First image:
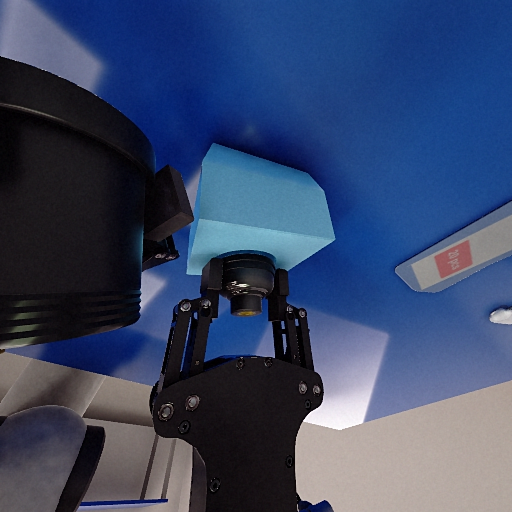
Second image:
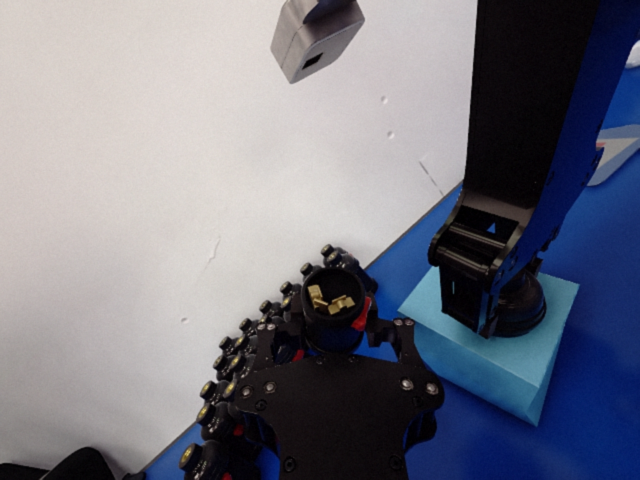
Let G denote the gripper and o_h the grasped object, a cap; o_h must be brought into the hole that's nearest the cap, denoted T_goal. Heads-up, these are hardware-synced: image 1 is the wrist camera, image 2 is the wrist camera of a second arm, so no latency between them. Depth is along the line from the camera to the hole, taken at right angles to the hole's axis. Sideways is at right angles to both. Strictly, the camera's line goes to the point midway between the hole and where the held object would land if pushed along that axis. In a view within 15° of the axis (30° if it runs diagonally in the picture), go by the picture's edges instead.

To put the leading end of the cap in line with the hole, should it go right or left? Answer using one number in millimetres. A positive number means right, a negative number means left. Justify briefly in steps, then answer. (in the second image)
Leading end at (500, 303), hole at (494, 304)
Gap along the axis ≈ 1.7 mm
Pushed straight in, it lands at (499, 305)
Its miss has a component of 5.7 px right
Scale that way ≈ 2.04 px/mm
Offset = 5.7 / 2.04 = 2.8 mm
Answer: -2.8
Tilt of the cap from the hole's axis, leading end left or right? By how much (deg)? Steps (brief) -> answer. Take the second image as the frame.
Leading end at (500, 303)
10 mm back along its center line: (500, 292)
If it were straight, that would be at (502, 293)
The difference has a component of 1.8 px left
At about 2.15 px/mm, that's 1.8 / 2.15 = 0.8 mm
Its back end leans asin(0.8 / 10) = 5° that way, so its leading end points right
Answer: Right, 5°
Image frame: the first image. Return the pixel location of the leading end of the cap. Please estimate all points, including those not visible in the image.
(244, 267)
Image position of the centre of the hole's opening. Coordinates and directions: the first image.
(244, 263)
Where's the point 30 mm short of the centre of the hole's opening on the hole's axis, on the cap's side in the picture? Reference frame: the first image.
(246, 309)
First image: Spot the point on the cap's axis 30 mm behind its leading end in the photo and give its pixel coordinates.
(246, 311)
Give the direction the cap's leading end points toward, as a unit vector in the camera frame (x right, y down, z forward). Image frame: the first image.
[-0.06, -0.88, 0.46]
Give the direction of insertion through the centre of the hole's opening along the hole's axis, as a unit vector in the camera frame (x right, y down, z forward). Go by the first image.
[-0.06, -0.92, 0.39]
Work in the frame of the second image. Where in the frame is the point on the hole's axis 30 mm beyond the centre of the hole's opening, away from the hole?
(501, 270)
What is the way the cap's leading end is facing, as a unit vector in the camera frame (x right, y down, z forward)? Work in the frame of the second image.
[0.34, 0.76, 0.56]
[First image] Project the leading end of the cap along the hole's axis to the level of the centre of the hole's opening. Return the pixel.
(244, 264)
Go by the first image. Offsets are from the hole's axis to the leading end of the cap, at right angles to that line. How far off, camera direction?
2.8 mm too far from the camera.
